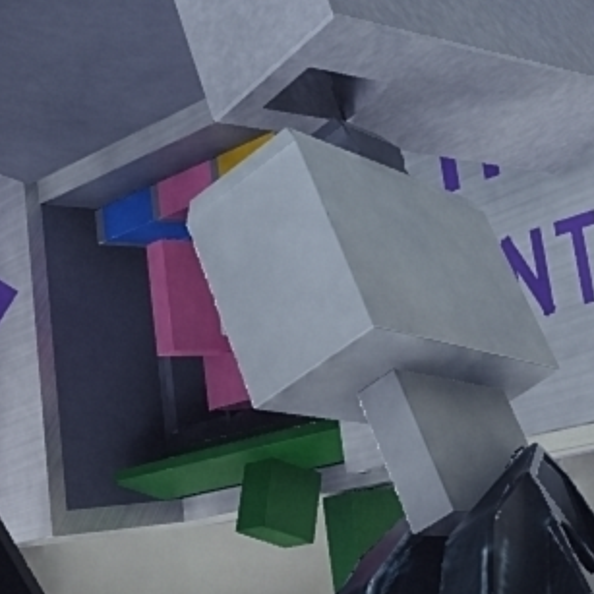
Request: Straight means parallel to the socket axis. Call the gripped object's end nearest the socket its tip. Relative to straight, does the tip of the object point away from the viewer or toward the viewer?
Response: away
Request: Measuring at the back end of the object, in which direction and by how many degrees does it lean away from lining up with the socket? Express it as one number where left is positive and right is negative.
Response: -3°
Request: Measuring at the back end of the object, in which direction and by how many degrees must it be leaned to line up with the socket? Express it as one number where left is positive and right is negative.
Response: +3°
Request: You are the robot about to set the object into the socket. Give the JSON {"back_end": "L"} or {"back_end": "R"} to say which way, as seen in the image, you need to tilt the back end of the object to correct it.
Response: {"back_end": "L"}
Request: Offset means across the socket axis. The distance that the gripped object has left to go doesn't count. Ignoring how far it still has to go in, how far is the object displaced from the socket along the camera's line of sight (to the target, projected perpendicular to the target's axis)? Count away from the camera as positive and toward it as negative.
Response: +5.7 mm
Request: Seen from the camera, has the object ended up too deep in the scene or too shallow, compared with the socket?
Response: Too deep
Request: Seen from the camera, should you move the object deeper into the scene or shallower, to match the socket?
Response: Shallower
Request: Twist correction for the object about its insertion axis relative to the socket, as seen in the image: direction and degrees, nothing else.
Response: counterclockwise 11°
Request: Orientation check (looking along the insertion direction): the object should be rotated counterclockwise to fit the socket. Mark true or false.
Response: True
